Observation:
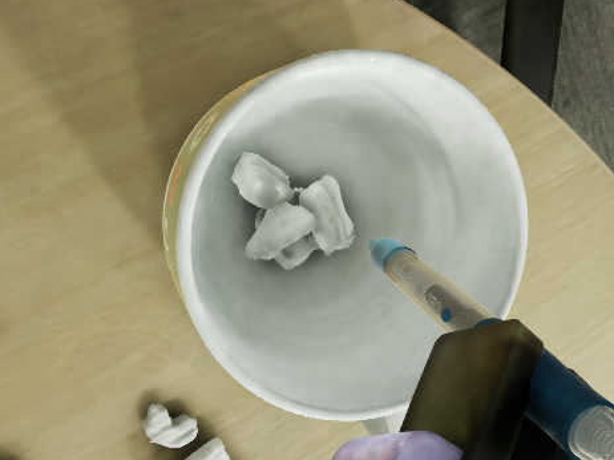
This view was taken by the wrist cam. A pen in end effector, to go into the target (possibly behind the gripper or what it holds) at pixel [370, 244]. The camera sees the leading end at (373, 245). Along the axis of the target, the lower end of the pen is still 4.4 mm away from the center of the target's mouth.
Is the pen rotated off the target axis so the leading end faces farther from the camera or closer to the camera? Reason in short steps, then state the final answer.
Leading end at (373, 245)
50 mm back along its center line: (426, 291)
If it were straight, that would be at (446, 273)
The difference has a component of 11.4 px closer to the camera
At about 3.51 px/mm, that's 11.4 / 3.51 = 3.2 mm
Its rear end leans asin(3.2 / 50) = 4° that way, so its leading end points farther from the camera
Final answer: farther
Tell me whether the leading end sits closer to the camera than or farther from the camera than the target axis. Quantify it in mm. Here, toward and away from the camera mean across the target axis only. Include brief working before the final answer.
Leading end at (373, 245), target at (370, 244)
Gap along the axis ≈ 4.4 mm
Pushed straight in, it lands at (368, 243)
Its miss has a component of 2.5 px closer to the camera
Scale that way ≈ 2.89 px/mm
Offset = 2.5 / 2.89 = 0.9 mm
Final answer: 0.9 mm closer
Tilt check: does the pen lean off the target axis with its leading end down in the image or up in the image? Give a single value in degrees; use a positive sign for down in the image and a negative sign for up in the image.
-7
